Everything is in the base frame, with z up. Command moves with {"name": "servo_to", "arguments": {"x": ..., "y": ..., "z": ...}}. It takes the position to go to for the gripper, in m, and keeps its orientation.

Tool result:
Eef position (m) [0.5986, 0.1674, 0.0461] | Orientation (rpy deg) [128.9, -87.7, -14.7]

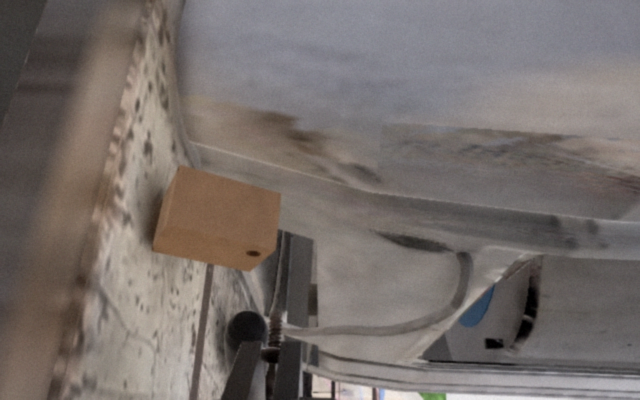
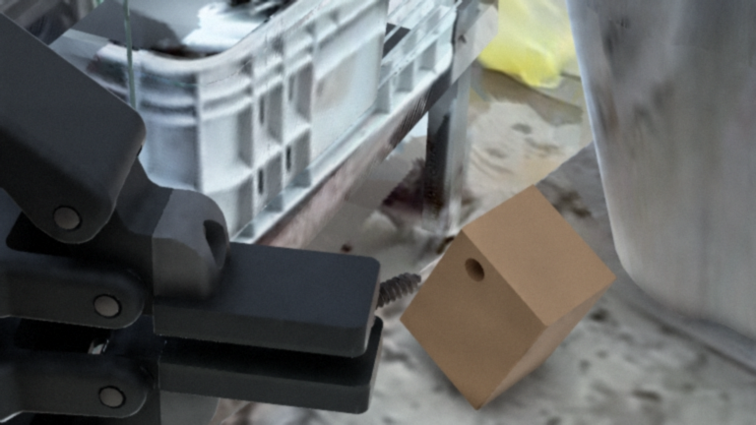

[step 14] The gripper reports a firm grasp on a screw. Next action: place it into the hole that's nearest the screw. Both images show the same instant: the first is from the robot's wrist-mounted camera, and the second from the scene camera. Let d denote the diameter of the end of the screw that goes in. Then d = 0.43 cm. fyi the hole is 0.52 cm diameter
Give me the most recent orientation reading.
[128.9, -87.7, -14.7]
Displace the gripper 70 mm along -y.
{"name": "servo_to", "arguments": {"x": 0.5986, "y": 0.0974, "z": 0.0461}}
